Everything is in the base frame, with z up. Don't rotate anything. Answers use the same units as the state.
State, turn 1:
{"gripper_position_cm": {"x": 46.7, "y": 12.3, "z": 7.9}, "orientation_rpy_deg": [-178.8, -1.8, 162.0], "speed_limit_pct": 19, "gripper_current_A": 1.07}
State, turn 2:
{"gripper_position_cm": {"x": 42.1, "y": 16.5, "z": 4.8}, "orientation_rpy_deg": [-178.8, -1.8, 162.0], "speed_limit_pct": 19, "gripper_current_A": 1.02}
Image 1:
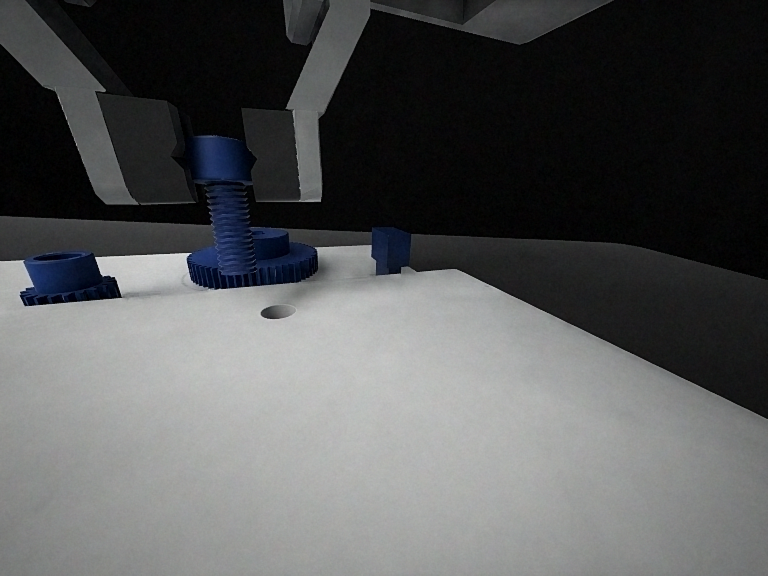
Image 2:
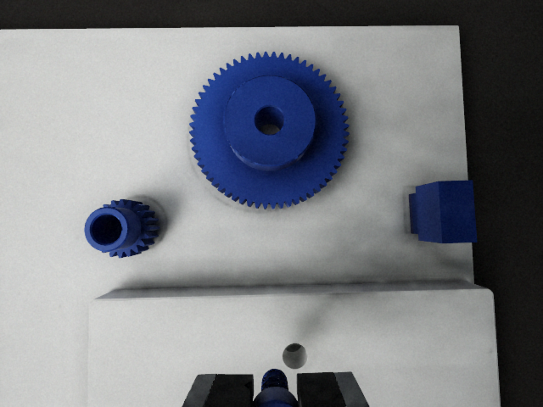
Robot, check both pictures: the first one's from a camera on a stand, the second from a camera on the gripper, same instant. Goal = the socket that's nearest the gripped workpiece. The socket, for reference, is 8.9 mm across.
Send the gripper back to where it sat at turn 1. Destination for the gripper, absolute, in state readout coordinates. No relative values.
{"x": 46.7, "y": 12.3, "z": 7.9}
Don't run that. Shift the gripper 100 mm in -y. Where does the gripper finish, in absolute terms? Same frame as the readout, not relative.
{"x": 42.1, "y": 6.5, "z": 4.8}
